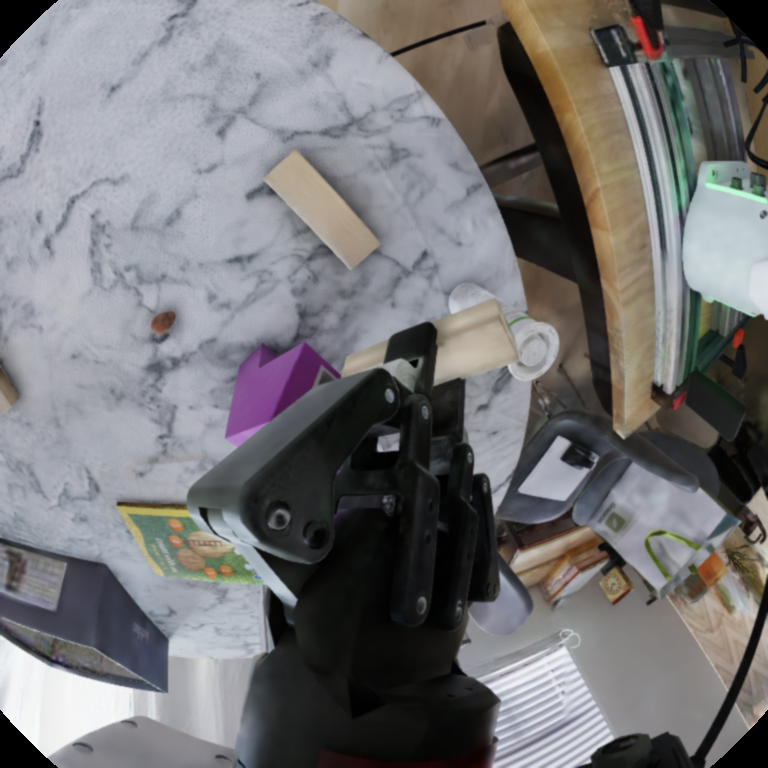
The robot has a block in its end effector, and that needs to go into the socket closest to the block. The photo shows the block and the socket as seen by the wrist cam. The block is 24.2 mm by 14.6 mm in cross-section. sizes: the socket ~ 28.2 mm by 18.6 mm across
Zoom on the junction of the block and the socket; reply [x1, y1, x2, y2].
[230, 220, 570, 560]
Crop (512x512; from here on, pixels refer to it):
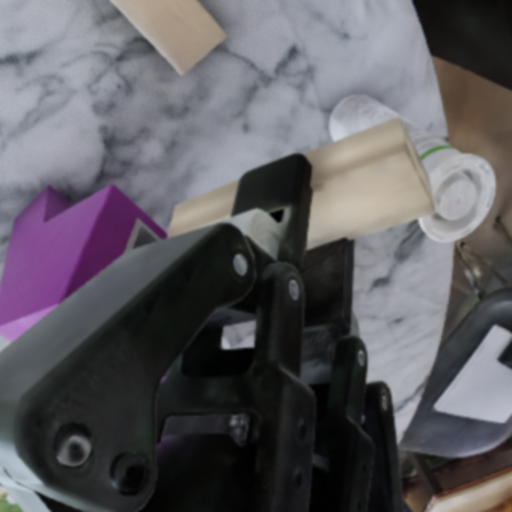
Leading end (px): (193, 244)
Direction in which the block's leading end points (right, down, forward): [-0.83, 0.28, 0.49]
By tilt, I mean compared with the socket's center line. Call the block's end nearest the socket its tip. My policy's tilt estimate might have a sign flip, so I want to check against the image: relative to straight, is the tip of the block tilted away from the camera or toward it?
The tip is tilted toward the camera.
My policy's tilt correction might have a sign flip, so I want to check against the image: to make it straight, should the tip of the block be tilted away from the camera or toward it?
The tip should be tilted away from the camera.
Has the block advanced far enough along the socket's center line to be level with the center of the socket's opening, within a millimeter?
No
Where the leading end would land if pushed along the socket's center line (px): (160, 257)
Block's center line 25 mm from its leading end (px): (259, 221)
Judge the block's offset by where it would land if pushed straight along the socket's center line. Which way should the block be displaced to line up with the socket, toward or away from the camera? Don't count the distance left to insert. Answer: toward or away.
toward
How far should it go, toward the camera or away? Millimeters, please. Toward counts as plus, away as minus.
+1.5 mm
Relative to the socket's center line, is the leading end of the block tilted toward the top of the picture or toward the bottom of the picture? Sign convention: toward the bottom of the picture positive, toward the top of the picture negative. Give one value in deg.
-1
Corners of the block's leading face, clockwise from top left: (174, 204), (217, 248), (211, 282), (165, 239)
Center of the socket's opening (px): (162, 271)
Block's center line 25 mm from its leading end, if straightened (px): (256, 219)
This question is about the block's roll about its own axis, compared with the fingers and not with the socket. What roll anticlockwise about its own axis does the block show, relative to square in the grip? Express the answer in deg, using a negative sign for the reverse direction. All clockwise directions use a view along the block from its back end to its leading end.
-1
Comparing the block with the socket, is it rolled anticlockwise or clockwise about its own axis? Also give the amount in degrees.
Anticlockwise, 2°
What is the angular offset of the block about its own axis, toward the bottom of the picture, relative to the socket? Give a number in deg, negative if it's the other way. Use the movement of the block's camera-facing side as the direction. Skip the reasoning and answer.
2
